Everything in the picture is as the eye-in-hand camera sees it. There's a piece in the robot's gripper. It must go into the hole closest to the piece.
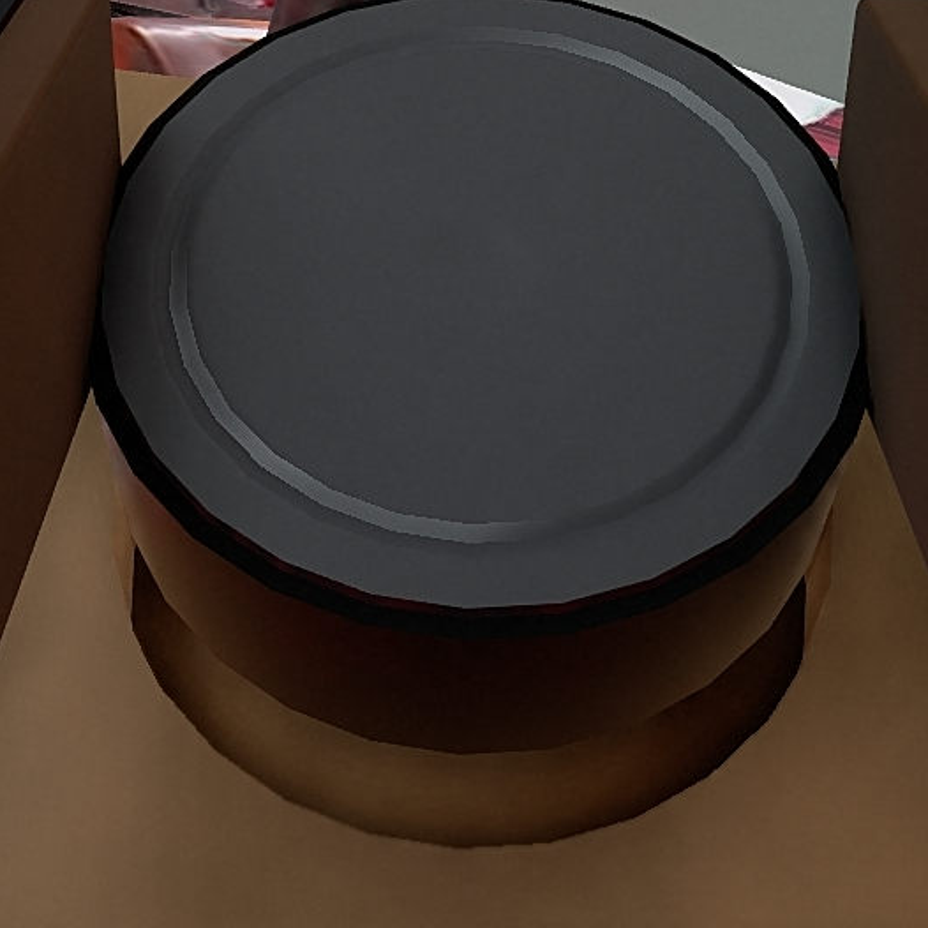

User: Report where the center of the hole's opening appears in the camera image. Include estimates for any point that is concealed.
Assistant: (473, 493)
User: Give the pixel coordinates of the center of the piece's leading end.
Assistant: (474, 432)
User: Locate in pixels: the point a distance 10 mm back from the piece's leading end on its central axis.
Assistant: (479, 315)
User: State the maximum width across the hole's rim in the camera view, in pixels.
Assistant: 722 px
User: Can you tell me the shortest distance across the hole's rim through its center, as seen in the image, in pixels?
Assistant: 629 px
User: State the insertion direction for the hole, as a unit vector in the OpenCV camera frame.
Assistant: [-0.02, 0.62, 0.79]
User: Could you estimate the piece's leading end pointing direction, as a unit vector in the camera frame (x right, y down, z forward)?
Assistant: [-0.01, 0.60, 0.80]
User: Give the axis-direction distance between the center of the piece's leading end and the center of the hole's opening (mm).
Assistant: 8.7 mm
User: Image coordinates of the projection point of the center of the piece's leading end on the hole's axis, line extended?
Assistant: (478, 404)
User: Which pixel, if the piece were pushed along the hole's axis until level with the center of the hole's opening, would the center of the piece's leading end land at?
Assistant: (469, 520)
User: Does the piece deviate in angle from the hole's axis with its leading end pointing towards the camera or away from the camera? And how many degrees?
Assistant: Away, 1°
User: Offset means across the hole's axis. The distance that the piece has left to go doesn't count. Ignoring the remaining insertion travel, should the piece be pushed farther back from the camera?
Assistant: Yes.
